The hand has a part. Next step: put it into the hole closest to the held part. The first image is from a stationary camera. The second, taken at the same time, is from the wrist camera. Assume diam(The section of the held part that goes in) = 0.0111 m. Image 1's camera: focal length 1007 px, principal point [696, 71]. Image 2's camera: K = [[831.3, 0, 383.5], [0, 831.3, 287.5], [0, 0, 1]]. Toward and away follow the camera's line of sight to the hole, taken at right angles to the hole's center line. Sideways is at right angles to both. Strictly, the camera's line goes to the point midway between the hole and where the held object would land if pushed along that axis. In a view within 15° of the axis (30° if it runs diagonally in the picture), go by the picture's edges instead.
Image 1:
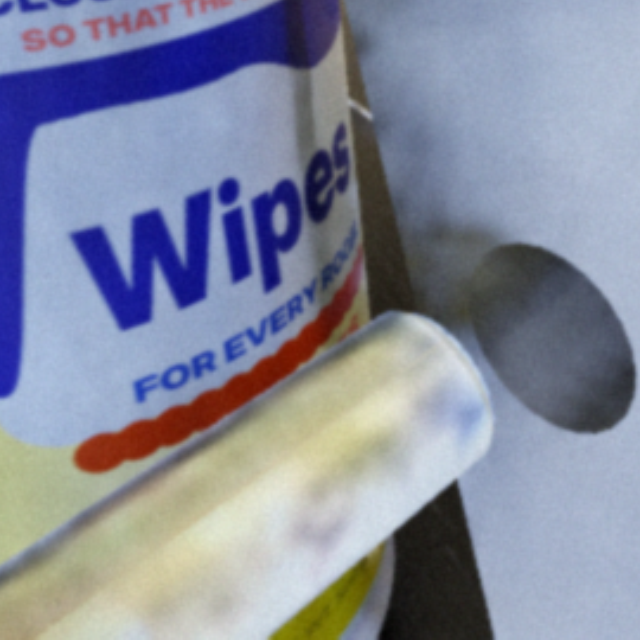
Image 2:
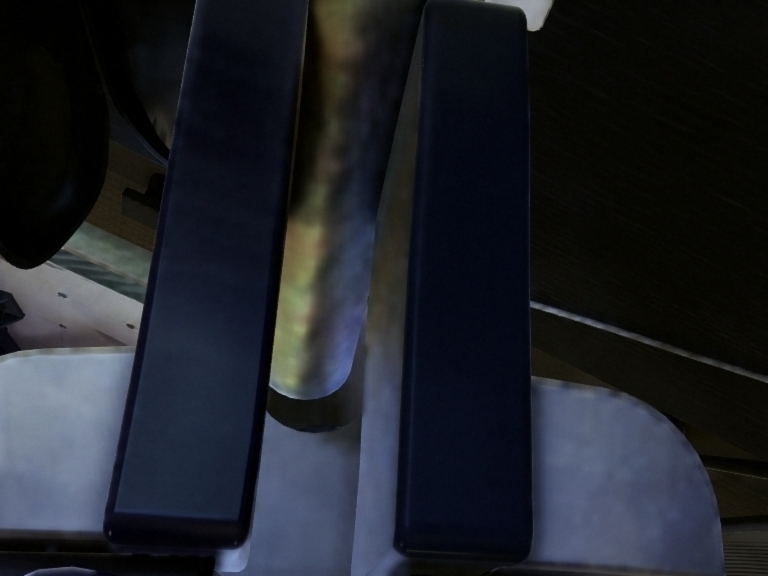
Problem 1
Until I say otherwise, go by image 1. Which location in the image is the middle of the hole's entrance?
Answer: [548, 340]
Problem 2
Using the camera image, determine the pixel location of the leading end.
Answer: [443, 375]
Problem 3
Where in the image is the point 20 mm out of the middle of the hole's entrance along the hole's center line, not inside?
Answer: [332, 518]
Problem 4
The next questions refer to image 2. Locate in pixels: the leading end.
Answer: [304, 363]
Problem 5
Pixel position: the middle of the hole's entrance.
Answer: [316, 376]
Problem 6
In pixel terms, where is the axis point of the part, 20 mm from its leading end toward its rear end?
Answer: [320, 258]
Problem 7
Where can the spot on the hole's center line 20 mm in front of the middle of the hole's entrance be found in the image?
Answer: [311, 293]
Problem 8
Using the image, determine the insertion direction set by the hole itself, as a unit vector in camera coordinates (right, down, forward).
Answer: [-0.04, 0.56, 0.83]
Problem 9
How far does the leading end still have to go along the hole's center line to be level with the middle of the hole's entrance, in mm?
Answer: 10.4 mm
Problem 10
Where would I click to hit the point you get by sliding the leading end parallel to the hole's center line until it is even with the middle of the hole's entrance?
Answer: [307, 401]
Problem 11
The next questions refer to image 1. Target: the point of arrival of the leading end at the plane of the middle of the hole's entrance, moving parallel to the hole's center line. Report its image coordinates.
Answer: [545, 297]
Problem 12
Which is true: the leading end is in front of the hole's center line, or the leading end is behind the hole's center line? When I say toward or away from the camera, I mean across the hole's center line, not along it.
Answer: In front
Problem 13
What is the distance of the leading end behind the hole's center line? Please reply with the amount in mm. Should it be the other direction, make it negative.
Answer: -2.8
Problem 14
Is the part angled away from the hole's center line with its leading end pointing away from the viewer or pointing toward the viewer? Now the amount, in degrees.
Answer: 7 degrees toward
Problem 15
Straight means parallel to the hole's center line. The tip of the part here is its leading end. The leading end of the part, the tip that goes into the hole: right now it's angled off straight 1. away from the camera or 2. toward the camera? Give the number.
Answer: 2
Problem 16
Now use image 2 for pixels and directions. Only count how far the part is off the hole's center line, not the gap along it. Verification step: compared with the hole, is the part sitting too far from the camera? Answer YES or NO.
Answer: NO
